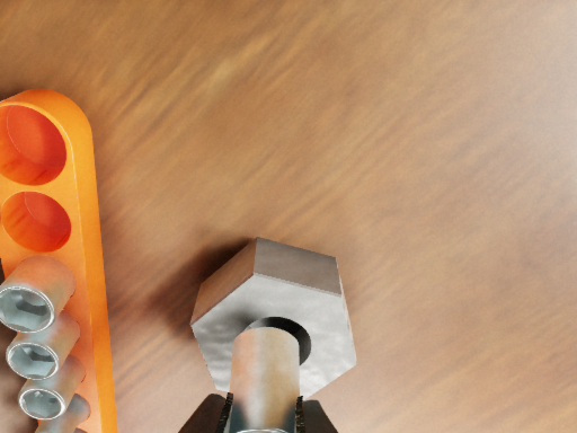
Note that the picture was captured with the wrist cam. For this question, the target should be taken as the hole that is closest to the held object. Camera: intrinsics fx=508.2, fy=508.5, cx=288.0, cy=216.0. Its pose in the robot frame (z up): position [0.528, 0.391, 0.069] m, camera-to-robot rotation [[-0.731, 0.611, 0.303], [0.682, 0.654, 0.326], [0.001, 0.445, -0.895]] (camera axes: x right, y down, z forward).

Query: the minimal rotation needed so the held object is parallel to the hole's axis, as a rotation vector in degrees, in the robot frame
[13, -13, 0]
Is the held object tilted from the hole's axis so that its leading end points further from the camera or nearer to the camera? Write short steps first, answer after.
Leading end at (266, 343)
10 mm back along its center line: (263, 388)
If it were straight, that would be at (264, 378)
The difference has a component of 11.8 px further from the camera
At about 3.83 px/mm, that's 11.8 / 3.83 = 3.1 mm
Its tail end leans asin(3.1 / 10) = 18° that way, so its leading end points nearer to the camera
Final answer: nearer
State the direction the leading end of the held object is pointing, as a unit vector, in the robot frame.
[-0.22, -0.22, -0.95]
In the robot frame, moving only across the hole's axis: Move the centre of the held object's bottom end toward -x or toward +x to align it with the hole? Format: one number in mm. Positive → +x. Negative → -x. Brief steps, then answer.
Move to the right ≈ 2.0 mm, along [-0.70, 0.72, 0.00]
Move further from the camera ≈ 4.6 mm, along [0.72, 0.70, 0.00]
x: 2.0 × -0.7 + 4.6 × 0.72 = 1.9 mm
Final answer: 1.9
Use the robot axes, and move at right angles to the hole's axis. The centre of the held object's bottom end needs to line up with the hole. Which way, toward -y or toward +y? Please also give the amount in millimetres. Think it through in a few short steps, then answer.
Move to the right ≈ 2.0 mm, along [-0.70, 0.72, 0.00]
Move further from the camera ≈ 4.6 mm, along [0.72, 0.70, 0.00]
y: 2.0 × 0.72 + 4.6 × 0.7 = 4.7 mm
Final answer: +y, 4.7 mm
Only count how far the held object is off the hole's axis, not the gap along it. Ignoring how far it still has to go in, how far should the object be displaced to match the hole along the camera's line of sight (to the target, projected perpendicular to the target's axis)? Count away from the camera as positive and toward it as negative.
+4.6 mm
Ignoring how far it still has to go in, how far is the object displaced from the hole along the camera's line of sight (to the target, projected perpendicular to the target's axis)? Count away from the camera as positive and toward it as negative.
-4.6 mm
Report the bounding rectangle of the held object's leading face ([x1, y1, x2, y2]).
[233, 325, 298, 360]
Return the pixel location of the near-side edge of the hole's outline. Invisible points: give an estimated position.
(276, 316)
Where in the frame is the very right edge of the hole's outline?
(311, 347)
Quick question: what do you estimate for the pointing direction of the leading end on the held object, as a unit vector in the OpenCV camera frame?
[0.01, -0.70, 0.71]
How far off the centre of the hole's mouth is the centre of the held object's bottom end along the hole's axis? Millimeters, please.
4.8 mm
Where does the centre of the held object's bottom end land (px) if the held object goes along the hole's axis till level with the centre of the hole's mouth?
(267, 329)
